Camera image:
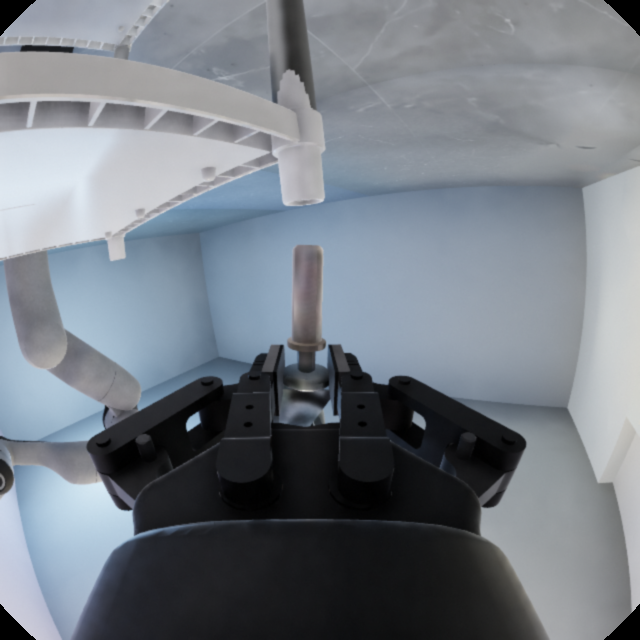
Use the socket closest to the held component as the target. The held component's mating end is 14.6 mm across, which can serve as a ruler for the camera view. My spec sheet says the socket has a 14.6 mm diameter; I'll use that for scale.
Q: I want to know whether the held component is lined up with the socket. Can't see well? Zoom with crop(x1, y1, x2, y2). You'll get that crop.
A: crop(190, 150, 390, 350)
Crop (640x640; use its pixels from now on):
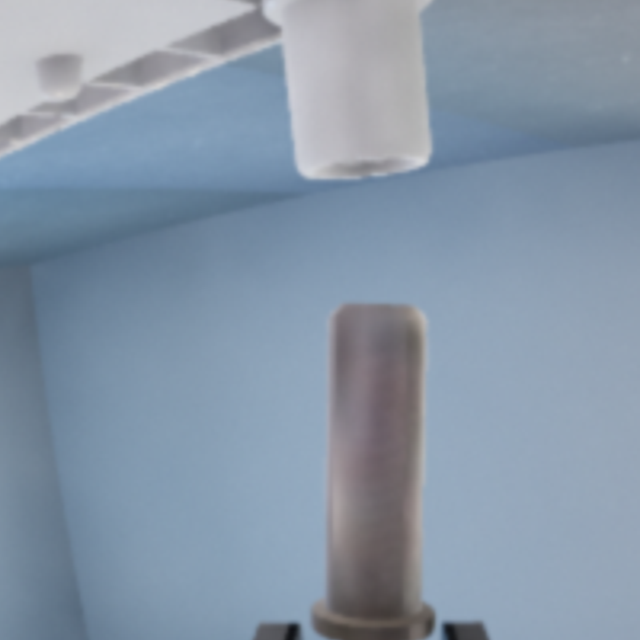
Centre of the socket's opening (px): (364, 167)
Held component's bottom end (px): (377, 304)
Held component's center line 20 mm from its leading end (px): (373, 438)
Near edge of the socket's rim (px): (364, 159)
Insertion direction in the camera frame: [-0.10, -0.96, -0.25]
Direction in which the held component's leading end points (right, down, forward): [0.04, -0.97, -0.23]
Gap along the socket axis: 21.0 mm
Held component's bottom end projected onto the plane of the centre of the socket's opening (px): (363, 165)
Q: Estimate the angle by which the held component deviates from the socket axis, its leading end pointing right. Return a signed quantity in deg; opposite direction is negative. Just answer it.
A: 8
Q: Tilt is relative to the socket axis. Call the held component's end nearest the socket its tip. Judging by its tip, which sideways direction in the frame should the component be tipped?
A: Left
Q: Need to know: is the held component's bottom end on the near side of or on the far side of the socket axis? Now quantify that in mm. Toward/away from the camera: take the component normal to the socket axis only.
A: Unclear from this view: somewhere between 7.0 mm to the near side and 6.0 mm to the far side. A closer look or another angle would help.
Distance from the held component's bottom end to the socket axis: 2.2 mm
